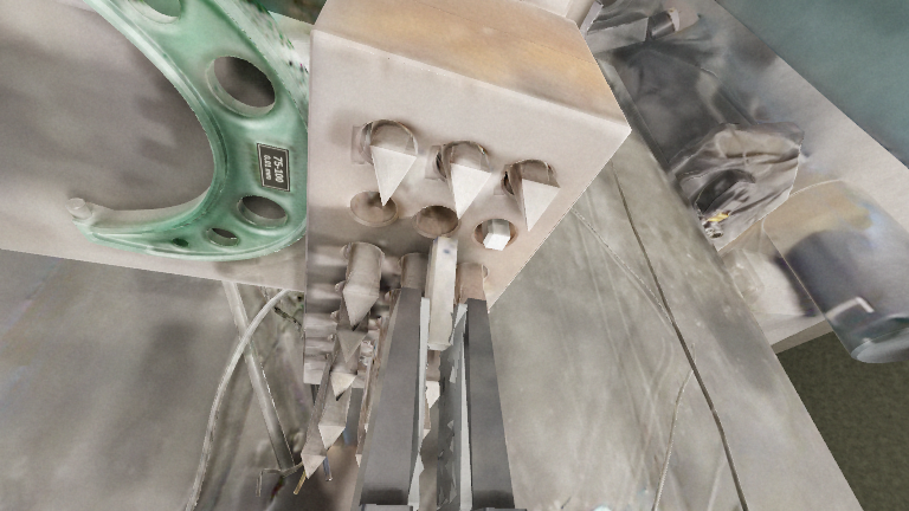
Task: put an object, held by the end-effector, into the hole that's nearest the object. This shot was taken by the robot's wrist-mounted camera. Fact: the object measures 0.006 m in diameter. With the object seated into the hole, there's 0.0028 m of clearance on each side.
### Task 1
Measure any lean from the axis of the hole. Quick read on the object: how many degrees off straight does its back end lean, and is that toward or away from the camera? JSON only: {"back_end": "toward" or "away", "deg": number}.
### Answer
{"back_end": "away", "deg": 10.4}

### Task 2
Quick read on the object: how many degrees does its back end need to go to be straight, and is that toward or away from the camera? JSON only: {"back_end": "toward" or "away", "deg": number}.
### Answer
{"back_end": "toward", "deg": 10.4}

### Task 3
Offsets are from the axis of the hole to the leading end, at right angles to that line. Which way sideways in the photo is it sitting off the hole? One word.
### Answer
right

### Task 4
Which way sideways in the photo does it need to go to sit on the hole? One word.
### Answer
left

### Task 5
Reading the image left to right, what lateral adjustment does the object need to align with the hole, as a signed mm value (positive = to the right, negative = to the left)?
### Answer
-1.8 mm

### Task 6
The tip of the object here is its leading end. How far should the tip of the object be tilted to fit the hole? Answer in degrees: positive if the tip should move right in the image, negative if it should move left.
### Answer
-3.9°

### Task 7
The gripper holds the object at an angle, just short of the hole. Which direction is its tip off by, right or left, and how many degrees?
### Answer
Right, 3.9 degrees
